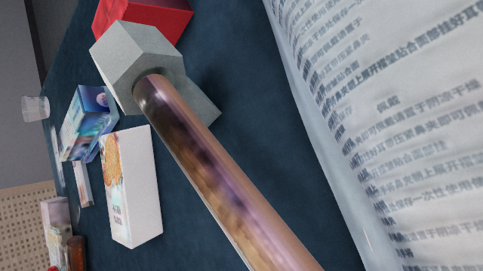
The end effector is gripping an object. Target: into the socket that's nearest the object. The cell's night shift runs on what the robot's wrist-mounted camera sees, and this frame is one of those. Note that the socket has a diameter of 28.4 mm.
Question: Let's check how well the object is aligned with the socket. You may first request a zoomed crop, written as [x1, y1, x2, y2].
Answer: [100, 10, 250, 160]
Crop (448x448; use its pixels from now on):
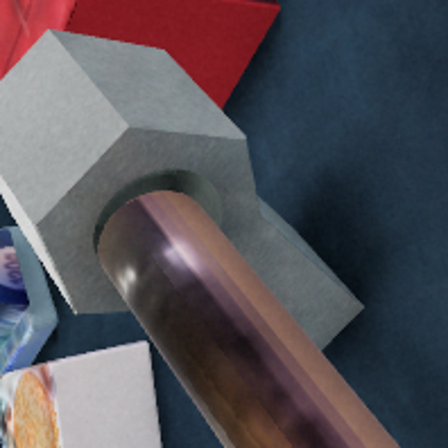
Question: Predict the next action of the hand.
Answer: Shift the object 2.5 mm right. Then slide it straight in.
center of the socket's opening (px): (160, 228)
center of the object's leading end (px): (151, 236)
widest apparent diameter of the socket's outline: 137 px
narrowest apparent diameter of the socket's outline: 103 px
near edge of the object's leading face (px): (123, 199)
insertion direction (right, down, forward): [-0.58, -0.65, 0.48]
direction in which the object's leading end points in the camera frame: [-0.58, -0.65, 0.50]
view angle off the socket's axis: 43°
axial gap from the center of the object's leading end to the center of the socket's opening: 0.4 mm
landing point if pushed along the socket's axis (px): (151, 235)
